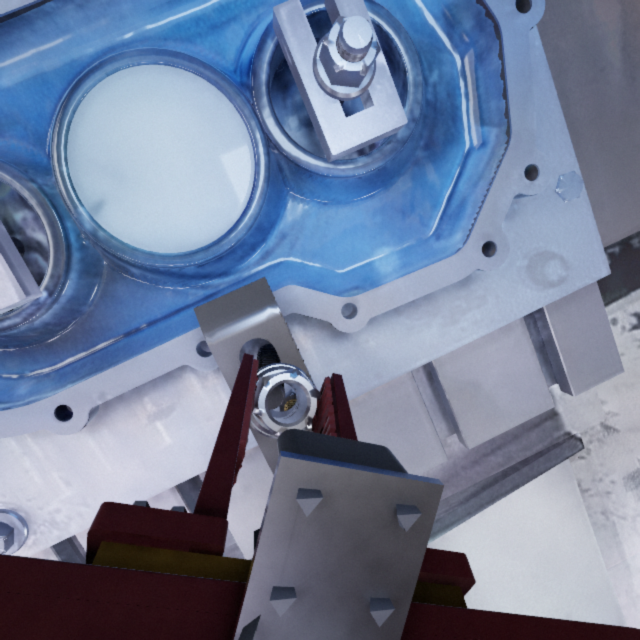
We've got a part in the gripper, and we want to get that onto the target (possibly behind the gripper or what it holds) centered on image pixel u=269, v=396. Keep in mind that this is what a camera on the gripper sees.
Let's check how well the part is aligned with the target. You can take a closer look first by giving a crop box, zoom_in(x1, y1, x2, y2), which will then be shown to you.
zoom_in(220, 360, 340, 480)
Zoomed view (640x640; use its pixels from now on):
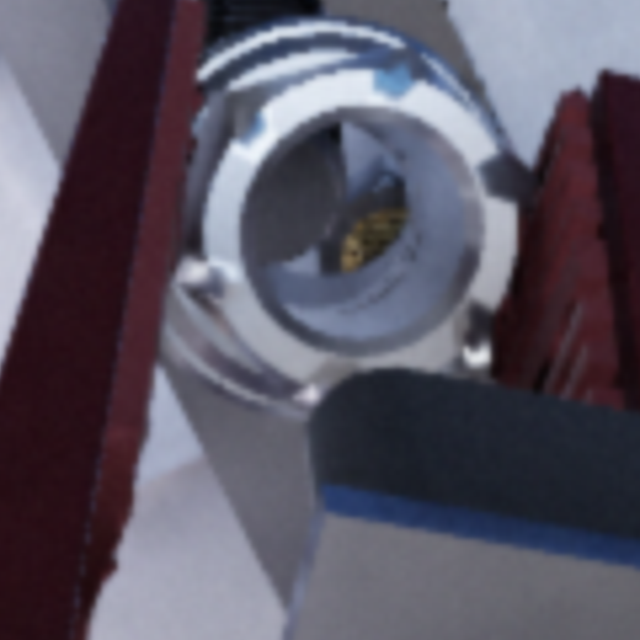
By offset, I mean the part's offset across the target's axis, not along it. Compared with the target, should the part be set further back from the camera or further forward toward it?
Further back
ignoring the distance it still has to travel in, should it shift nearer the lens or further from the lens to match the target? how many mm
further from the lens, 2.0 mm
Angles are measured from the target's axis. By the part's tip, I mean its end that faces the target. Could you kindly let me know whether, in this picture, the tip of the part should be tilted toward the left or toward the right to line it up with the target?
The tip should be tilted toward the right.
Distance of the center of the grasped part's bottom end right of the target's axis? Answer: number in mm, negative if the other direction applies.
+4.4
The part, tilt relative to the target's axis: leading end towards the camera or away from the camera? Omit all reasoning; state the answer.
Away
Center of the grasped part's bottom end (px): (316, 212)
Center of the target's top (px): (263, 196)
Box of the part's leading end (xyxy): [118, 17, 506, 414]
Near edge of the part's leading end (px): (299, 16)
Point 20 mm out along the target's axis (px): (264, 280)
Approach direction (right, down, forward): [-0.13, -0.14, 0.98]
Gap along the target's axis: 10.9 mm
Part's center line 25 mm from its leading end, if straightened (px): (327, 332)
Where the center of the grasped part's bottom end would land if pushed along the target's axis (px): (312, 170)
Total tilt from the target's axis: 17 degrees
